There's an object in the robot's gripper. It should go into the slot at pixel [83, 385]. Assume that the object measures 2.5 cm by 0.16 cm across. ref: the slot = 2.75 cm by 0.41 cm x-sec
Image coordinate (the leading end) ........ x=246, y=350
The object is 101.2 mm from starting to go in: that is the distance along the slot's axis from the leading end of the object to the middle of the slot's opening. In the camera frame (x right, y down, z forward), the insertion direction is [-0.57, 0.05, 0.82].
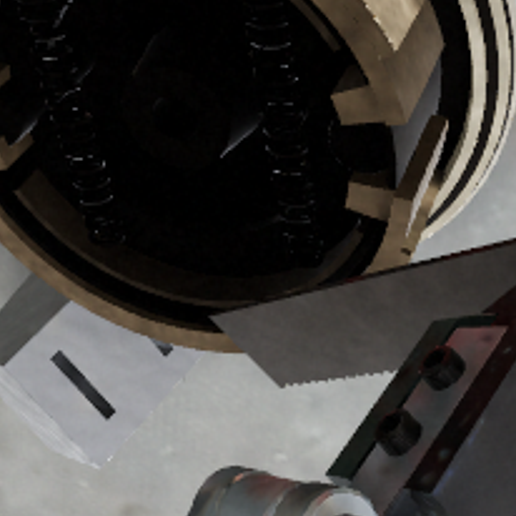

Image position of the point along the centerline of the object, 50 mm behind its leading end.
x=397, y=322

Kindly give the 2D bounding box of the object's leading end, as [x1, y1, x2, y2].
[208, 311, 283, 388]

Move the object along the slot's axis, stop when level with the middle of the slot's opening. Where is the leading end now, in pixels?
x=78, y=329

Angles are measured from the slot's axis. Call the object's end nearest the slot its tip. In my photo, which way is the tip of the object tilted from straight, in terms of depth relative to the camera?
Toward the camera

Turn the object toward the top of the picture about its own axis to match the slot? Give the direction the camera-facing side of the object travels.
yes

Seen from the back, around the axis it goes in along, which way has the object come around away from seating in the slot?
Counterclockwise

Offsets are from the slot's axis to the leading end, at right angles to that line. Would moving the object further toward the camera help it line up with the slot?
No

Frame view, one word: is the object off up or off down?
up

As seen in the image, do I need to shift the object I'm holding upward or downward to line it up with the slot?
downward

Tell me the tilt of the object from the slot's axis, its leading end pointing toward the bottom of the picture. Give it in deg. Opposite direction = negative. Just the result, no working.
10
